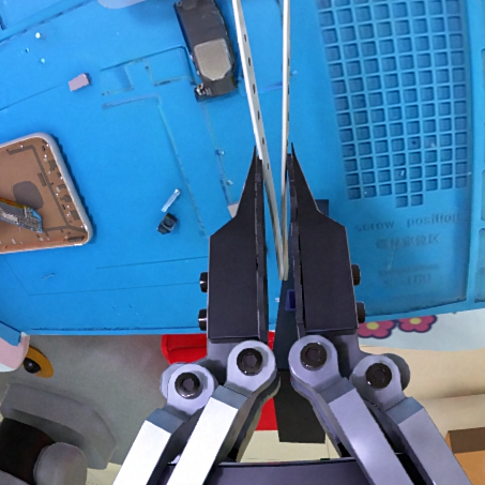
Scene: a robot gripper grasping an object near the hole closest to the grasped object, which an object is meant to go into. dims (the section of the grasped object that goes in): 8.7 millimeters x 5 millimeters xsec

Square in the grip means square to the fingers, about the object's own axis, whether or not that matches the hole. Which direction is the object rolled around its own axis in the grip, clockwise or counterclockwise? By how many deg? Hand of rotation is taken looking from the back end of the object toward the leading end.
clockwise, 6°
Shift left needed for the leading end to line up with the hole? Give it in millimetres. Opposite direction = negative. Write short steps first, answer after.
Leading end at (283, 273), hole at (295, 299)
Gap along the axis ≈ 11.7 mm
Pushed straight in, it lands at (285, 297)
Its miss has a component of 9.7 px left
Scale that way ≈ 2.67 px/mm
Offset = 9.7 / 2.67 = 3.6 mm
Final answer: -3.6
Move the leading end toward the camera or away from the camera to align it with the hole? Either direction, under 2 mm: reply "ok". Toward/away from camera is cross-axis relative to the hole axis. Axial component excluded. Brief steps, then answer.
Leading end at (283, 273), hole at (295, 299)
Gap along the axis ≈ 11.7 mm
Pushed straight in, it lands at (285, 297)
Its miss has a component of 2.8 px away from the camera
Scale that way ≈ 1.83 px/mm
Offset = 2.8 / 1.83 = 1.5 mm
Final answer: ok
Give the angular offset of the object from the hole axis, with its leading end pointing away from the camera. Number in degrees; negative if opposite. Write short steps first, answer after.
If it were straight, the object would be seen about 50° from end-on
It's seen about 51° from end-on
Its back end leans 51 - 50 = 1° away from the camera, so its leading end points toward the camera
Final answer: -1
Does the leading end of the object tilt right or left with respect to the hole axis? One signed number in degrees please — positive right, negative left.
0
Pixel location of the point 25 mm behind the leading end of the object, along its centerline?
(279, 213)
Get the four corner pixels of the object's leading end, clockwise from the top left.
(280, 267), (288, 267), (287, 280), (278, 280)
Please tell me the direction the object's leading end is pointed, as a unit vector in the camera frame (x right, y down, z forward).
[0.07, 0.83, 0.56]
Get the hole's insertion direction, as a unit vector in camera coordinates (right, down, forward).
[0.07, 0.82, 0.57]
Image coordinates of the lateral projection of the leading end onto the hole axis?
(294, 275)
